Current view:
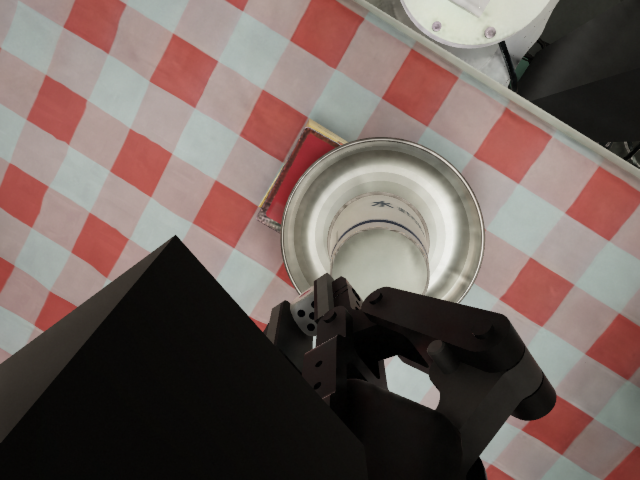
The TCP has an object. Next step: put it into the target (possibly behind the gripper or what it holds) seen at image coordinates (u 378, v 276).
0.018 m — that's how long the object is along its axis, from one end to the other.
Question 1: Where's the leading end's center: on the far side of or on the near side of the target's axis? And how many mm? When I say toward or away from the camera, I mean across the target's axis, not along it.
10 mm to the far side

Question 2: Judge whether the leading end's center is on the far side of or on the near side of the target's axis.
Far side

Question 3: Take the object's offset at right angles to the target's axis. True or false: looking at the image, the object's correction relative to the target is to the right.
True

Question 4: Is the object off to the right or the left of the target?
It's off to the left.

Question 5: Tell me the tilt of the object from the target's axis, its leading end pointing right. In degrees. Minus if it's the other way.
1.6

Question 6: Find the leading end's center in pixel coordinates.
(318, 303)

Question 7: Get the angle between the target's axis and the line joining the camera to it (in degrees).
15.8

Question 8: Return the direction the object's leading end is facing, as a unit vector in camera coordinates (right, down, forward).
[0.14, -0.17, 0.98]

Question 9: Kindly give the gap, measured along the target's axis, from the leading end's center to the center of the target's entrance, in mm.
31

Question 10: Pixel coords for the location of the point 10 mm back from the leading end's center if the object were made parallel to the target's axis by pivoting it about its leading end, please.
(316, 310)

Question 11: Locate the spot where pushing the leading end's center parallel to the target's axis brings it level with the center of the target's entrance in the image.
(325, 284)

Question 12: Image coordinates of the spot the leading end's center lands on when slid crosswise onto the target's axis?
(379, 294)
